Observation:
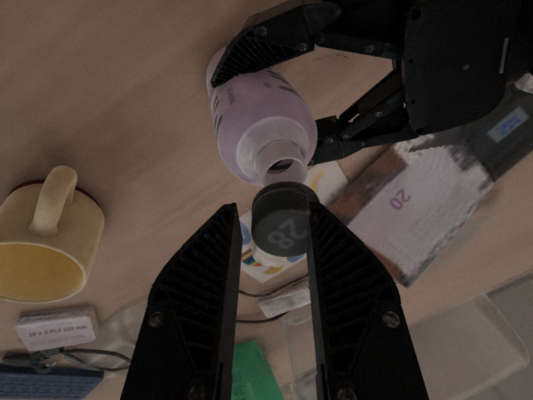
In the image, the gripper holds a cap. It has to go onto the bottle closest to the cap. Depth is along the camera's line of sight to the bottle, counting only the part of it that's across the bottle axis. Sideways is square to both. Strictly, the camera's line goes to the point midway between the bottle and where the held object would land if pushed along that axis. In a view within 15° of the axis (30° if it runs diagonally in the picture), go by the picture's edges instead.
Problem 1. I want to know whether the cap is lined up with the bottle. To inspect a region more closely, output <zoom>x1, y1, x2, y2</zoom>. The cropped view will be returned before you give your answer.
<zoom>210, 110, 350, 250</zoom>
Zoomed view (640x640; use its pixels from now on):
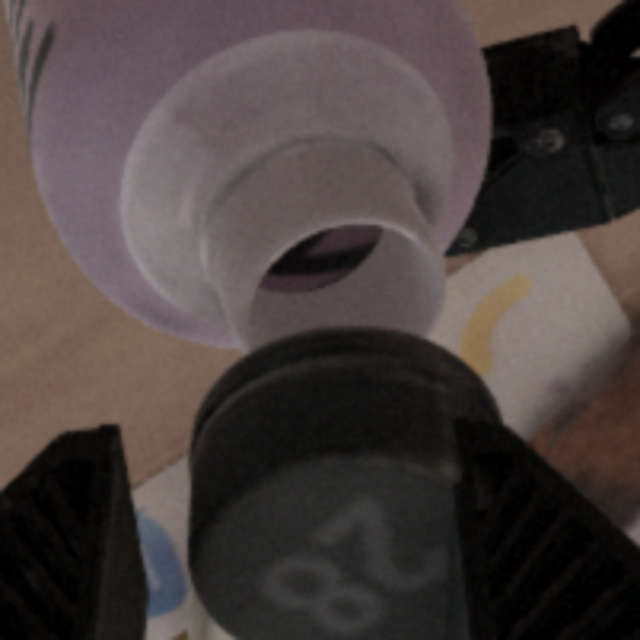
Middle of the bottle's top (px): (344, 307)
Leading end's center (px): (346, 446)
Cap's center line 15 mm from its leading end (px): (351, 558)
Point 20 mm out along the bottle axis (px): (396, 418)
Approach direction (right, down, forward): [-0.21, -0.62, 0.76]
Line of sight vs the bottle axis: 38°
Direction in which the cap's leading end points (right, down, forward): [0.02, -0.65, 0.76]
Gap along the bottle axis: 22 mm
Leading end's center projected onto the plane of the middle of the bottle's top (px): (294, 319)

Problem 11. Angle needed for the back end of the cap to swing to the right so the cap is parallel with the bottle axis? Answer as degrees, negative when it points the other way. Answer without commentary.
+13

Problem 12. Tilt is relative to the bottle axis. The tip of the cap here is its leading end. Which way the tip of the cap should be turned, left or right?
It should be turned to the left.
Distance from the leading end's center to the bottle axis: 6 mm
